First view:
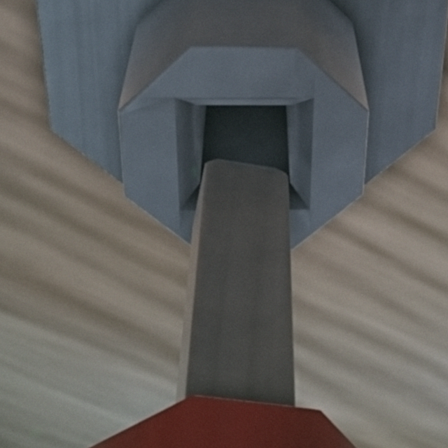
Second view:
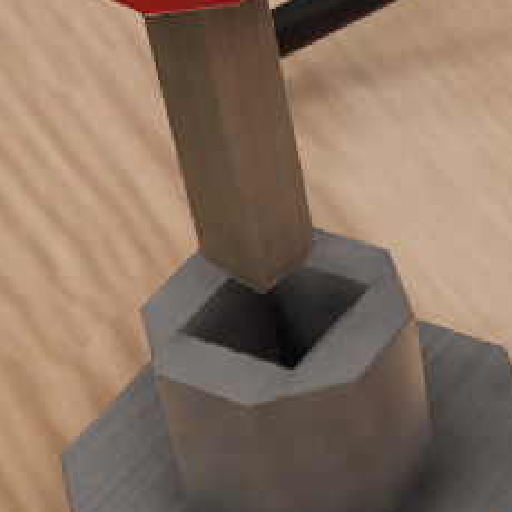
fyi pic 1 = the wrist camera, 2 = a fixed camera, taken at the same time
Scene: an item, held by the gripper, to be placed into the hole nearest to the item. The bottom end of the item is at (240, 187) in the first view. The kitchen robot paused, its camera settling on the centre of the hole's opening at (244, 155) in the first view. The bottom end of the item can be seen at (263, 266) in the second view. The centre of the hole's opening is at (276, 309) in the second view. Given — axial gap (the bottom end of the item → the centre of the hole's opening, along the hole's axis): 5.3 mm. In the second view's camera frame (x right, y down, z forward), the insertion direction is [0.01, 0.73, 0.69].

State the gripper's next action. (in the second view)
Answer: Turn the item 10.6 degrees counterclockwise, as seen from its rear end. Then guide it straight in.
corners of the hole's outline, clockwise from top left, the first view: (180, 102), (307, 102), (304, 204), (184, 205)
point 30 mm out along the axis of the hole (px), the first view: (241, 380)
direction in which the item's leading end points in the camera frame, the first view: [-0.07, -0.52, 0.85]
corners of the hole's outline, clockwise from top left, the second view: (258, 253), (365, 288), (294, 367), (184, 330)
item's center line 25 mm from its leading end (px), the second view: (213, 42)
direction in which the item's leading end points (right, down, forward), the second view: [0.03, 0.72, 0.69]
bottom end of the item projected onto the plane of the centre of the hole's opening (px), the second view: (271, 309)
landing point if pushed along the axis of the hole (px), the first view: (241, 157)
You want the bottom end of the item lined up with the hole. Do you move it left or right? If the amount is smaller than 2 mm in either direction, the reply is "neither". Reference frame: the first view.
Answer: neither
